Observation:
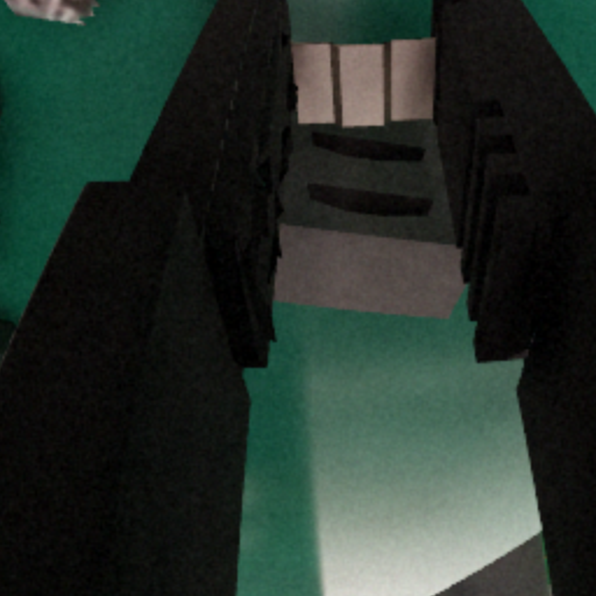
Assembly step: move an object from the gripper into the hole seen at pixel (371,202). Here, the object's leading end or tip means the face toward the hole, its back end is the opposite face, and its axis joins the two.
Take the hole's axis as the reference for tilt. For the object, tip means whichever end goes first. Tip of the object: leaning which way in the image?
Right
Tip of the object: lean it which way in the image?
Left
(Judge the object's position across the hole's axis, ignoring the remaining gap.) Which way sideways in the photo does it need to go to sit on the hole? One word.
right
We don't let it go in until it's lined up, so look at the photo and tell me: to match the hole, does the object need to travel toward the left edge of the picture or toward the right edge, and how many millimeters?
Toward the right edge, 3.3 mm
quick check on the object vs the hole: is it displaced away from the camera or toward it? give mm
toward the camera, 7.0 mm
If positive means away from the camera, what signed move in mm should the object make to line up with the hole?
+7.0 mm
